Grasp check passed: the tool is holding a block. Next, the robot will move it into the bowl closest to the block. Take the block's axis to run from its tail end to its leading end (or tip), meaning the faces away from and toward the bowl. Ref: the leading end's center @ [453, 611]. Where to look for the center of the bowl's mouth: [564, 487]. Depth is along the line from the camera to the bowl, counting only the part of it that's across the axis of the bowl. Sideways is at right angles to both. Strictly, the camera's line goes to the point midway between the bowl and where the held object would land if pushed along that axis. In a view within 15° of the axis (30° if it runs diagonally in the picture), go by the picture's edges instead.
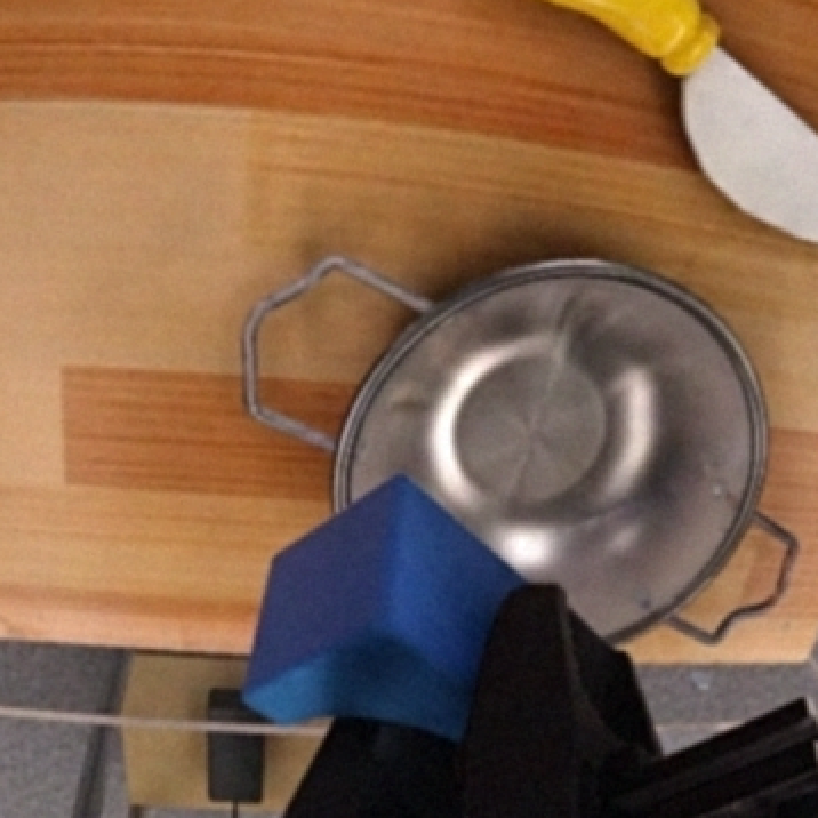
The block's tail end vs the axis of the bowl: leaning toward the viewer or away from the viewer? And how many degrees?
9 degrees away

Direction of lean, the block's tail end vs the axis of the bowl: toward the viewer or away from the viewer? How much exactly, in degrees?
9 degrees away

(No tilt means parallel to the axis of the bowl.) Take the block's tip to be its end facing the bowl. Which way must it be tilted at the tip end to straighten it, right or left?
left

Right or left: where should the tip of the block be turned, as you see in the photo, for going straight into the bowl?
left
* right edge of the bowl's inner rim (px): [753, 405]
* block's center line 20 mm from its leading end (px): [450, 706]
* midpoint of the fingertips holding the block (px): [492, 651]
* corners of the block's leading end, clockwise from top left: [268, 556], [401, 466], [619, 658], [492, 717]
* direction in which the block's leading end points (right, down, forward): [0.05, -0.67, 0.74]
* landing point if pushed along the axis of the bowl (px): [425, 510]
